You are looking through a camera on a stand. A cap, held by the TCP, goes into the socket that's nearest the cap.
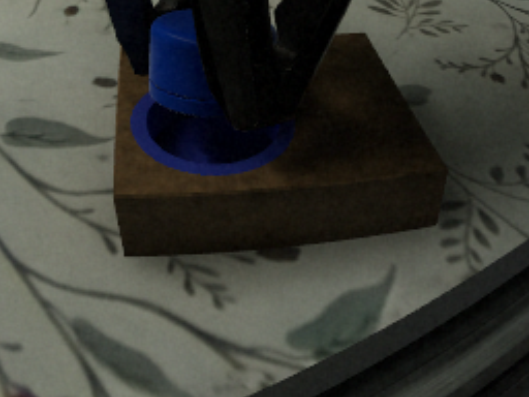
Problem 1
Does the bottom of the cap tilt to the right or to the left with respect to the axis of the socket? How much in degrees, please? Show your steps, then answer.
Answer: Bottom at x=213, y=93
10 mm back along its center line: x=213, y=53
If it were straight, that would be at x=212, y=57
The difference has a component of 1.0 px to the right
At about 4.31 px/mm, that's 1.0 / 4.31 = 0.2 mm
Its upper end leans asin(0.2 / 10) = 1° that way, so its bottom points to the left
=> left, 1 degree
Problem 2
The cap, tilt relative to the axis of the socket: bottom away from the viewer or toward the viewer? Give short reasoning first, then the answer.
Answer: If it were straight, the cap would be seen about 55° from end-on
It's seen about 69° from end-on
Its upper end leans 69 - 55 = 14° away from the viewer, so its bottom points toward the viewer
=> toward
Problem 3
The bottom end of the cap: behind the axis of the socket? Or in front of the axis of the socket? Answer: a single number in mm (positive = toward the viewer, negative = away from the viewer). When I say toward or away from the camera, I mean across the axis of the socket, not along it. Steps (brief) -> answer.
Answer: Bottom at x=213, y=93, socket at x=212, y=120
Gap along the axis ≈ 6.4 mm
Pushed straight in, it lands at x=213, y=115
Its miss has a component of 5.6 px away from the viewer
Scale that way ≈ 2.5 px/mm
Offset = 5.6 / 2.5 = 2.2 mm
=> -2.2
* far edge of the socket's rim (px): x=211, y=83
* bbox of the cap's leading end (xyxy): [149, 72, 276, 118]
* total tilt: 14 degrees
